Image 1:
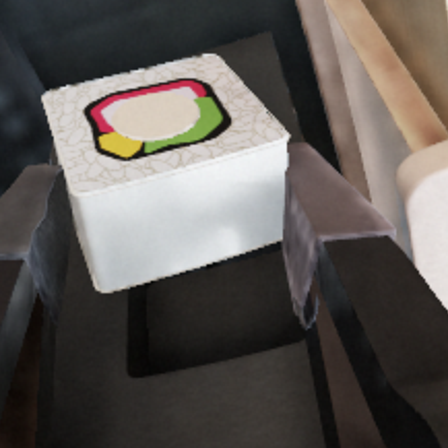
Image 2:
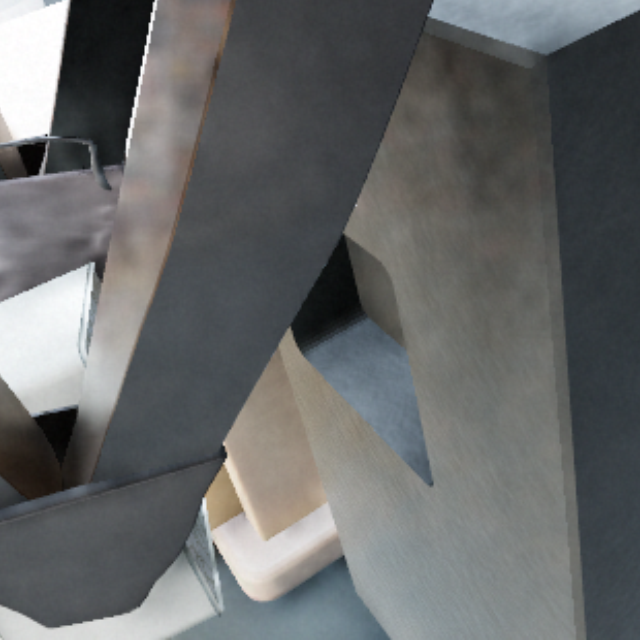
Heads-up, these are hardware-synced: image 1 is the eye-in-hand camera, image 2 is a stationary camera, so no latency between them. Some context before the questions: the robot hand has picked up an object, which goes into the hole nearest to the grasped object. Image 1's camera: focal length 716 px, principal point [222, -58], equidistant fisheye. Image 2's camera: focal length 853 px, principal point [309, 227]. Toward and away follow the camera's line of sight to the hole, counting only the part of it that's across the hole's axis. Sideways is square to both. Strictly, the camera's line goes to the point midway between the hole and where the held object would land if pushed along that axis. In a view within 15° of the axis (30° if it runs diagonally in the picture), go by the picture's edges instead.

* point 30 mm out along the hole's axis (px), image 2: [134, 428]
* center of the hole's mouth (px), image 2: [333, 317]
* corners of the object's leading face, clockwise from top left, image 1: [58, 181], [223, 138], [299, 236], [98, 297]
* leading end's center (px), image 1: [169, 209]

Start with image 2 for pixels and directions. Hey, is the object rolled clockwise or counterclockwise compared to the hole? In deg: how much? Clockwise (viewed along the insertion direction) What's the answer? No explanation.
17° counterclockwise

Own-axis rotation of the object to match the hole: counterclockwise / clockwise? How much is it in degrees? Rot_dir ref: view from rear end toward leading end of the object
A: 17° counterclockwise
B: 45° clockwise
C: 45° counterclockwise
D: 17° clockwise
D

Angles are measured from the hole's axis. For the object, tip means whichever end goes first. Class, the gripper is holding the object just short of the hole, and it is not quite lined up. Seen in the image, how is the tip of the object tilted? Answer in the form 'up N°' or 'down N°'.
down 4°

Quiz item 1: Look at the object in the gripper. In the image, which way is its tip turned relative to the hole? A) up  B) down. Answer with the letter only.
B

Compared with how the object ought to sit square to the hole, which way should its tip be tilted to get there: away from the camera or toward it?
Away from the camera

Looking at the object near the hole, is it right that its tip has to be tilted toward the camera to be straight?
No
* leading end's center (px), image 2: [153, 418]
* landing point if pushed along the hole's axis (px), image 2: [333, 317]
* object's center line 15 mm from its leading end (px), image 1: [159, 146]
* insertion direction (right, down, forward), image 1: [0.28, 0.88, 0.39]
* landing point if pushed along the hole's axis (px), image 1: [209, 292]
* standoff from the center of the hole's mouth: 27.4 mm
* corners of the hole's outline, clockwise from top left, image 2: [238, 153], [389, 268], [436, 494], [297, 349]
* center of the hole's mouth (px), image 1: [209, 292]

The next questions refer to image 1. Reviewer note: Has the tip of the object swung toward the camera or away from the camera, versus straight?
The tip has swung 2° toward the camera.

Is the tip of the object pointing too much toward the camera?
Yes
